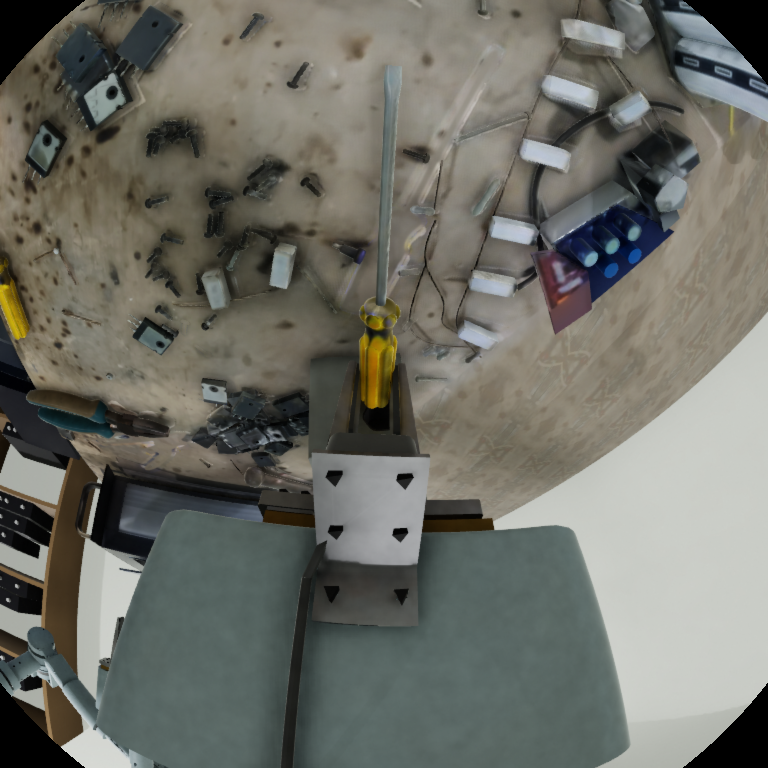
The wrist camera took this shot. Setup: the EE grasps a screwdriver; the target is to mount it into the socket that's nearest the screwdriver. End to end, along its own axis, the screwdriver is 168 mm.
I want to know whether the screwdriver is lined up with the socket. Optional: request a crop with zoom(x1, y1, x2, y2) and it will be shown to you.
zoom(280, 300, 430, 450)
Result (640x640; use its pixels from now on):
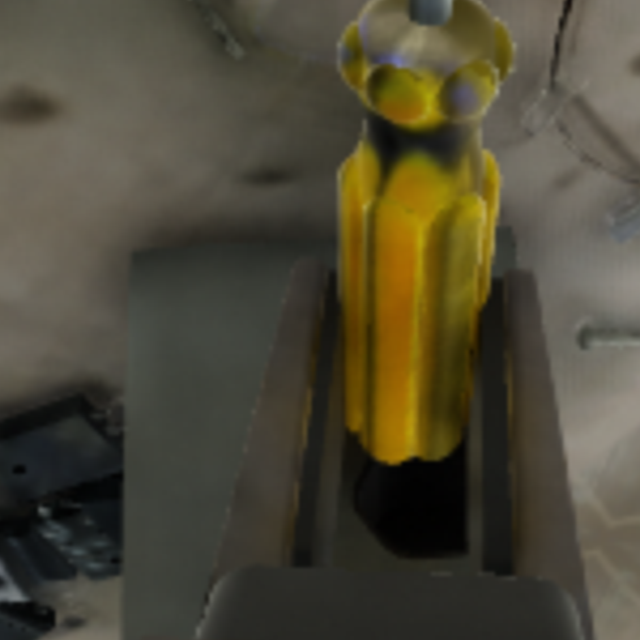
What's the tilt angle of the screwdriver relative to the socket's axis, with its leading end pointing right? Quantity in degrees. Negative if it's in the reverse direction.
-0.9
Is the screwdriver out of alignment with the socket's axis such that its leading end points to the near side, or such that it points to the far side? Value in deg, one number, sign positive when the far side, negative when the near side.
-1.0
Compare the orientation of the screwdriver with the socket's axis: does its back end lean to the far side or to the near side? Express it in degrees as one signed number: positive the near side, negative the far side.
-1.0
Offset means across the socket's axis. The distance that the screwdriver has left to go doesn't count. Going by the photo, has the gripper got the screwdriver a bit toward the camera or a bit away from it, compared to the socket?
A bit away from the camera, 5.8 mm.
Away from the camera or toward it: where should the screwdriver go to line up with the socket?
Toward it
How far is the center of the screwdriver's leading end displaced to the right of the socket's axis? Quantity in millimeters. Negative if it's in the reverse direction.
-3.8
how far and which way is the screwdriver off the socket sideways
3.8 mm left
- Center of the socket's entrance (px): (431, 493)
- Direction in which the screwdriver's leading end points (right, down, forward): [-0.05, 0.63, 0.77]
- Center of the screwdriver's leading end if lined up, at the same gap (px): (433, 457)
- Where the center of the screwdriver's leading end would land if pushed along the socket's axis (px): (406, 459)
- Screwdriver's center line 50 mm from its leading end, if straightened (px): (413, 161)
